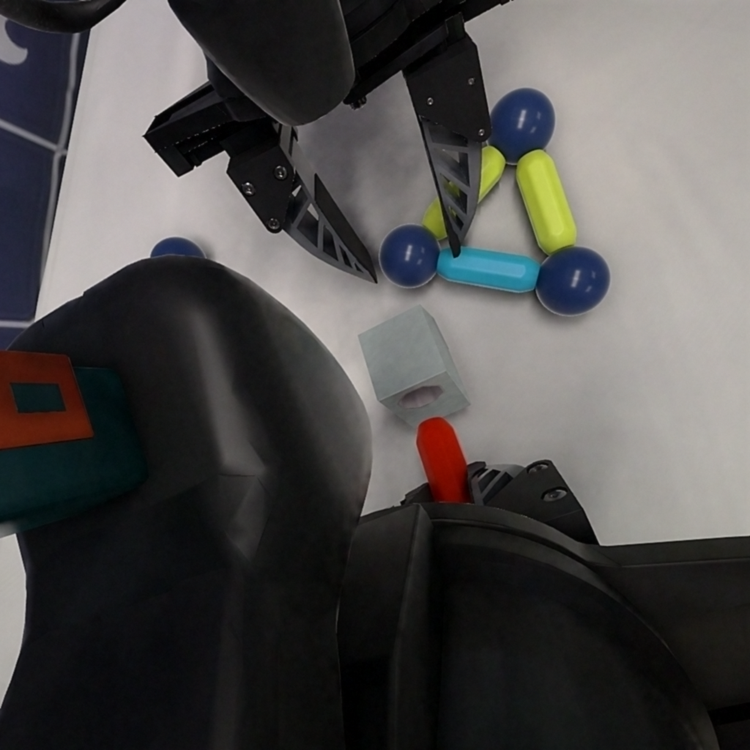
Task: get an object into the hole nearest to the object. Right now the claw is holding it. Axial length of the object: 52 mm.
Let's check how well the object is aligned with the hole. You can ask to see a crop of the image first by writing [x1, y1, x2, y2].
[340, 340, 510, 510]
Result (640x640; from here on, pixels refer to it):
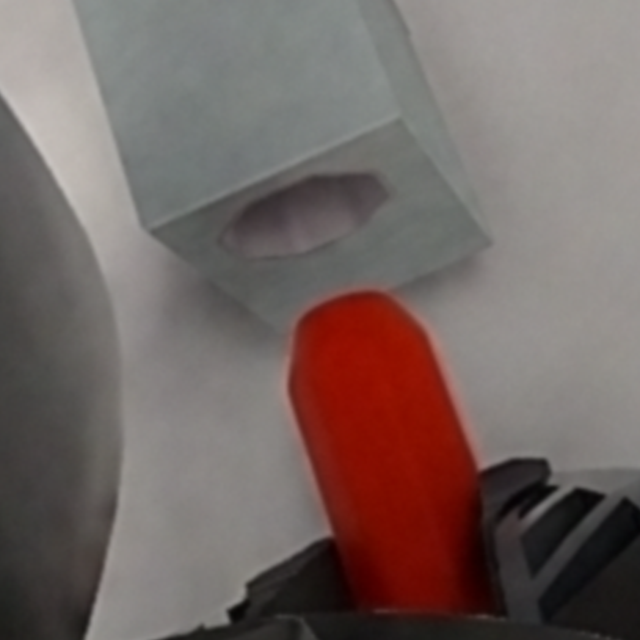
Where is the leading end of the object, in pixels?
[343, 314]
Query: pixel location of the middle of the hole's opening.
[306, 217]
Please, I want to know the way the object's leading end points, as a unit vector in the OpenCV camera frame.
[-0.24, -0.83, 0.51]
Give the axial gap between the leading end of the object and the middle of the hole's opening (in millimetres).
13.5 mm
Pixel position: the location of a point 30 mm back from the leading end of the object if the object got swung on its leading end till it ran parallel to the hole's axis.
[429, 553]
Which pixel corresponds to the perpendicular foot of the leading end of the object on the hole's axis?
[341, 313]
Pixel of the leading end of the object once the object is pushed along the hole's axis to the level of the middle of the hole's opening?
[308, 218]
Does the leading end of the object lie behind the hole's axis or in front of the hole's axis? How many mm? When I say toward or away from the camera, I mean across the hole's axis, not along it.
Behind, 0.5 mm
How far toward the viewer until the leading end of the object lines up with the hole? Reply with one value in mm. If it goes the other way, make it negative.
0.5
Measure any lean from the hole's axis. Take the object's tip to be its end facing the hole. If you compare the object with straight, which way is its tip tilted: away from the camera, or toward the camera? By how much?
Away from the camera, 3 degrees
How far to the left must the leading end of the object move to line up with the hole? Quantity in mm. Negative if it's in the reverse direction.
0.2
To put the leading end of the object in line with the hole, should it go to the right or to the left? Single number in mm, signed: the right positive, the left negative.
-0.2
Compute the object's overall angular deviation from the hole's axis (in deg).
3°
